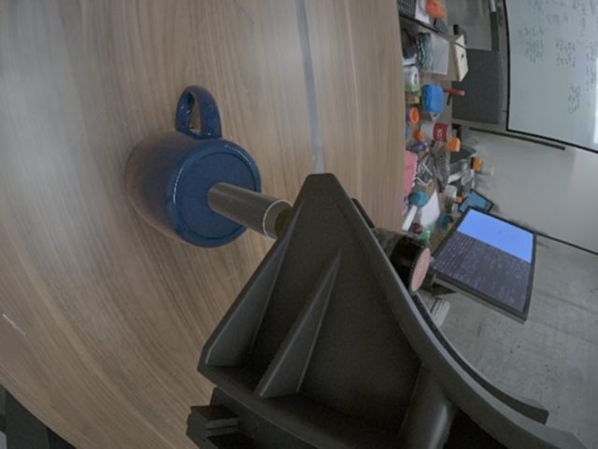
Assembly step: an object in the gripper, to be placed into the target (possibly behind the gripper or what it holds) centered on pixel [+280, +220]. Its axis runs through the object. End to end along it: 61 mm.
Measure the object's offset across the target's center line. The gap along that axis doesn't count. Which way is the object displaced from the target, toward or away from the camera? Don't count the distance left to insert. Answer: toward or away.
toward
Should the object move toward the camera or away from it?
away
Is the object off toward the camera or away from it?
toward
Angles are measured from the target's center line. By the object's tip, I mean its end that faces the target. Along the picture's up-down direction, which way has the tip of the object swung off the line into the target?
Downward
